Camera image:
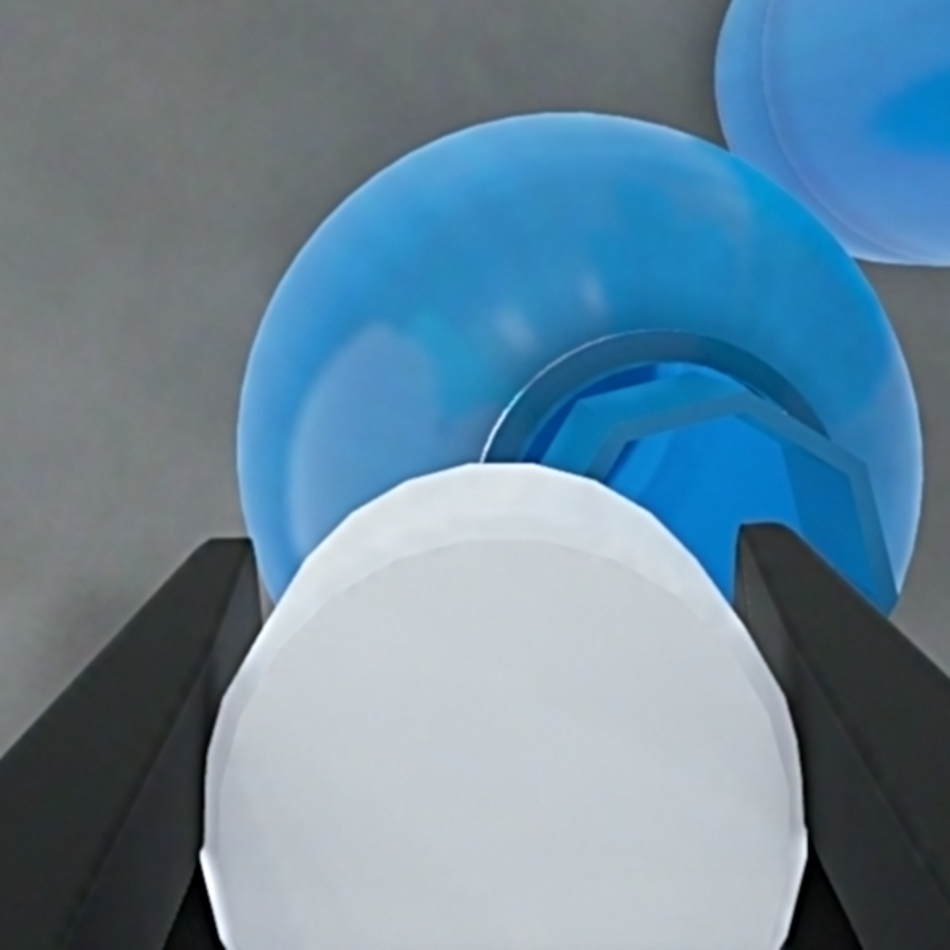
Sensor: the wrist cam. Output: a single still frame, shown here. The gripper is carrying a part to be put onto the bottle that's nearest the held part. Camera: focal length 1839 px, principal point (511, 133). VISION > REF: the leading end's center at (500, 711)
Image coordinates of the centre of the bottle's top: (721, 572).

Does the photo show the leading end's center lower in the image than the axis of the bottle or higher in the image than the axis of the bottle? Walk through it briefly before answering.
Leading end at (500, 711), bottle at (721, 572)
Gap along the axis ≈ 11.7 mm
Pushed straight on, it lands at (486, 668)
Its miss has a component of 92.7 px down in the image
Scale that way ≈ 14.66 px/mm
Offset = 92.7 / 14.66 = 6.3 mm
Final answer: lower
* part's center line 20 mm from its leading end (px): (503, 804)
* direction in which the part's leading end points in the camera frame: [-0.01, 0.07, 1.00]
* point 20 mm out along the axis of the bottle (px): (789, 631)
